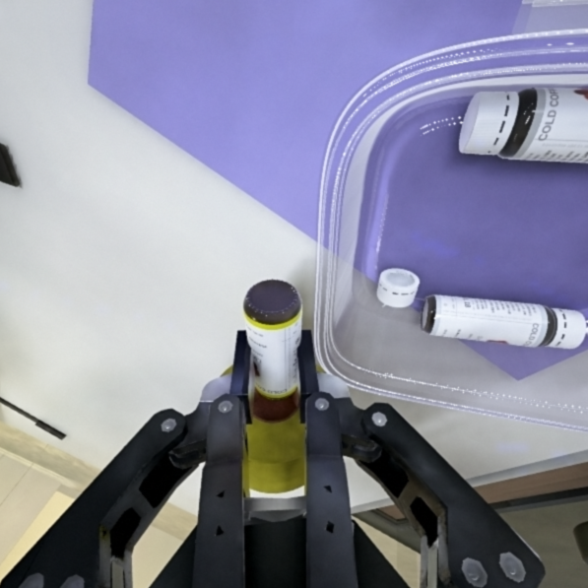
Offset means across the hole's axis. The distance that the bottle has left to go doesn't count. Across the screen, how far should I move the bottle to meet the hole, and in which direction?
2.4 mm to the left

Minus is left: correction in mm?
-2.4 mm

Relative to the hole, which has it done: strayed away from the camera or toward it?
toward

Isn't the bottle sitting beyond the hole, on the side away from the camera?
No

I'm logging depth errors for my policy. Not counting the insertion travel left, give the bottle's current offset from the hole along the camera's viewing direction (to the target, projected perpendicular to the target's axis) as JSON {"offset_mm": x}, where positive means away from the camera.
{"offset_mm": -2.3}

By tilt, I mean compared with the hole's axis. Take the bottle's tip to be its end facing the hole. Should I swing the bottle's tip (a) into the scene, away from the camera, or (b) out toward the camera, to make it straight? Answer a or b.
b

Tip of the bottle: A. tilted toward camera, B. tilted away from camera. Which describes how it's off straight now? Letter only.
B
